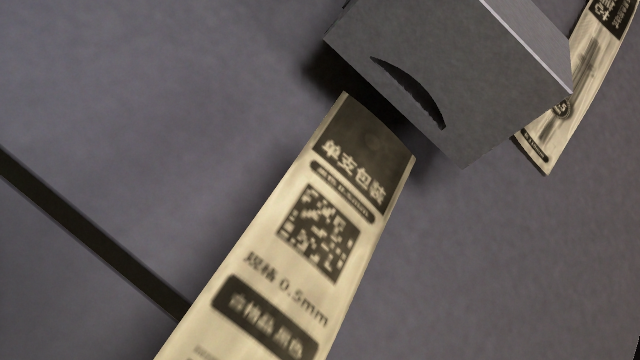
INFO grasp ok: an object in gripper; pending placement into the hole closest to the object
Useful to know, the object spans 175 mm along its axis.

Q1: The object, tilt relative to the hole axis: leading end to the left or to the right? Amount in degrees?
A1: Right, 3°

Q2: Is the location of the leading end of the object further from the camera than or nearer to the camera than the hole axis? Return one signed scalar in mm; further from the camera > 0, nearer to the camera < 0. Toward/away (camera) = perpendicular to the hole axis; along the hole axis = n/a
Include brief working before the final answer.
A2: Leading end at (381, 124), hole at (412, 89)
Gap along the axis ≈ 24.9 mm
Pushed straight in, it lands at (399, 82)
Its miss has a component of 1.2 px nearer to the camera
Scale that way ≈ 3.09 px/mm
Offset = 1.2 / 3.09 = 0.4 mm
Answer: -0.4

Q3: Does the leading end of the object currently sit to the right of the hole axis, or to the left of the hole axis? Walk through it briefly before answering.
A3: Leading end at (381, 124), hole at (412, 89)
Gap along the axis ≈ 24.9 mm
Pushed straight in, it lands at (399, 82)
Its miss has a component of 14.2 px to the left
Scale that way ≈ 3.43 px/mm
Offset = 14.2 / 3.43 = 4.1 mm
Answer: Left

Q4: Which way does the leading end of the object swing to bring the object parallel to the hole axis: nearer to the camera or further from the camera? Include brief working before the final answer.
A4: Leading end at (381, 124)
50 mm back along its center line: (306, 257)
If it were straight, that would be at (326, 249)
The difference has a component of 15.9 px further from the camera
At about 3.57 px/mm, that's 15.9 / 3.57 = 4.5 mm
Its rear end leans asin(4.5 / 50) = 5° that way, so its leading end points nearer to the camera
Answer: Further

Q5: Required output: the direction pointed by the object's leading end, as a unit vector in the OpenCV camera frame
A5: [0.37, -0.60, 0.71]

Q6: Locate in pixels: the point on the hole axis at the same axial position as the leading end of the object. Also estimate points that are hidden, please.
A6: (396, 131)
